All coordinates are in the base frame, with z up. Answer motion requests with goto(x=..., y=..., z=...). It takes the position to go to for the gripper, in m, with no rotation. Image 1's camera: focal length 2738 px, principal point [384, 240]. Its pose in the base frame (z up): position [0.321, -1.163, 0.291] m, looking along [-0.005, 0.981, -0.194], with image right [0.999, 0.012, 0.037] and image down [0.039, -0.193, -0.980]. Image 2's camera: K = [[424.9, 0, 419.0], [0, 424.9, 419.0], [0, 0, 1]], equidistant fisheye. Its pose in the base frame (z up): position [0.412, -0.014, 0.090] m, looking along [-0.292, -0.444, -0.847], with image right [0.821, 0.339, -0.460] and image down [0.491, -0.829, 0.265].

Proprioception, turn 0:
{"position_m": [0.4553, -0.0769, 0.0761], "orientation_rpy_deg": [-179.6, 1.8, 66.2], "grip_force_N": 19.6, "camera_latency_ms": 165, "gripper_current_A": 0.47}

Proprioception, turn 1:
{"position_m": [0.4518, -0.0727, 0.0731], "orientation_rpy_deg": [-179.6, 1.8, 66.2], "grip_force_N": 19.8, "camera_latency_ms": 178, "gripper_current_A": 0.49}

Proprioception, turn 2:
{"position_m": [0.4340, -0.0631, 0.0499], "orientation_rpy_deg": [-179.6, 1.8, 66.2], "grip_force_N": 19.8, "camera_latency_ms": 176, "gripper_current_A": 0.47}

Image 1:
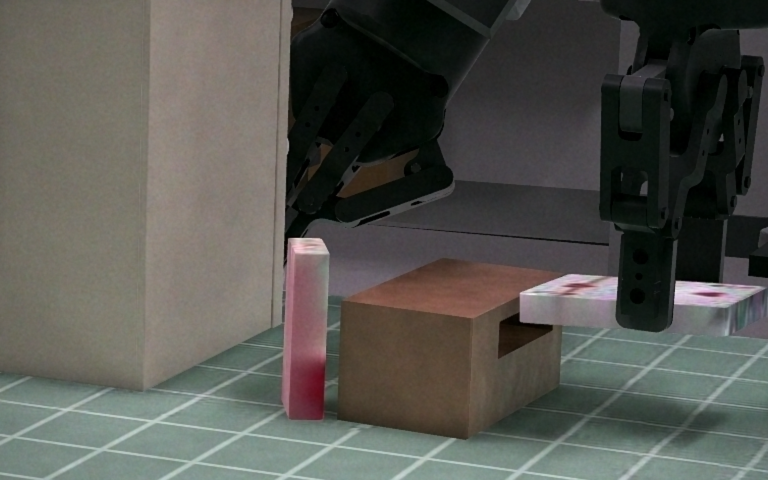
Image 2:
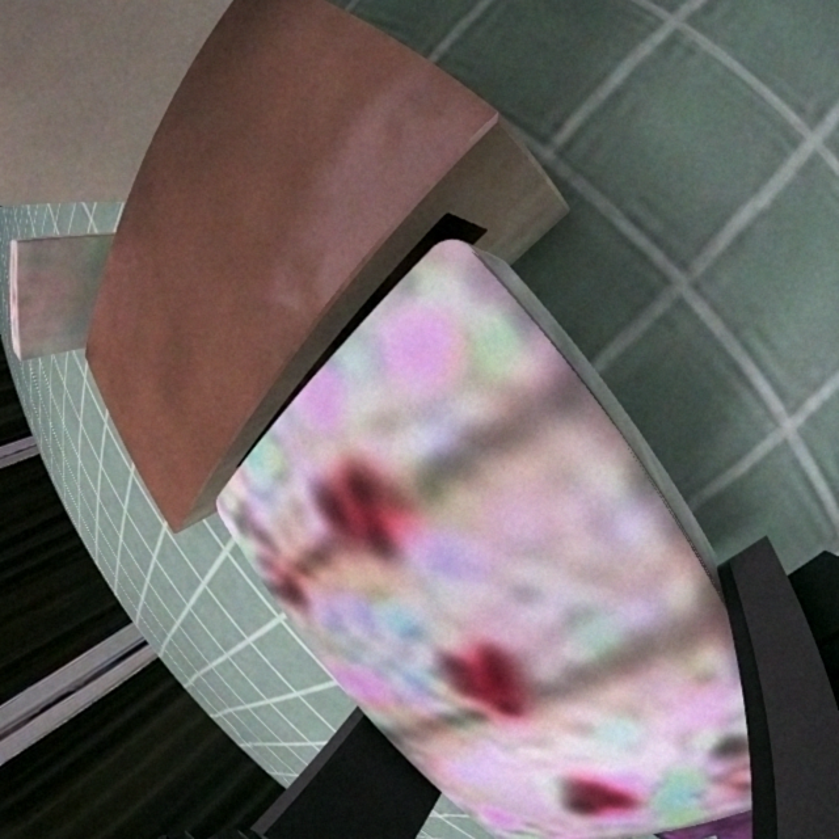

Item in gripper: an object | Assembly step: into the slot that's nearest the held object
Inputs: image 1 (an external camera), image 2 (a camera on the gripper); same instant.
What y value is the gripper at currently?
-0.0631
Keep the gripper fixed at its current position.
goto(x=0.4340, y=-0.0631, z=0.0499)
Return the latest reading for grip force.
19.8 N
